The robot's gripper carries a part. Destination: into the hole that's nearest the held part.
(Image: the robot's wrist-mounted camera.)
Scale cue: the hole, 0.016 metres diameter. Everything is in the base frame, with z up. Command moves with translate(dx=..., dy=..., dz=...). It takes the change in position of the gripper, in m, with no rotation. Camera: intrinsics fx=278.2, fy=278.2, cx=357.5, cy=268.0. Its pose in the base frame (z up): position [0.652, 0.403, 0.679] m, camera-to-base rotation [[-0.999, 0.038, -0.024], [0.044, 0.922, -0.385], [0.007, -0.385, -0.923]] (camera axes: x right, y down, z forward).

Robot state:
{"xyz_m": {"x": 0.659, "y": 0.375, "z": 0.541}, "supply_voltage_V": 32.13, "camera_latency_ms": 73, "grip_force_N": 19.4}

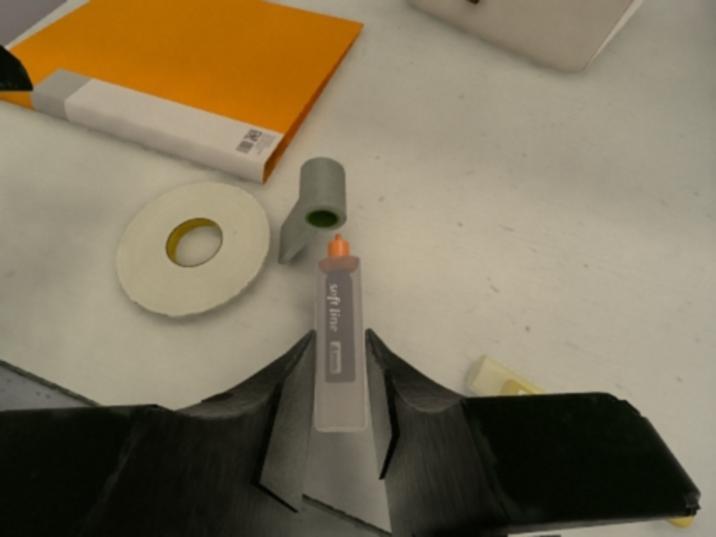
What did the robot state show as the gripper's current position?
{"x": 0.659, "y": 0.375, "z": 0.541}
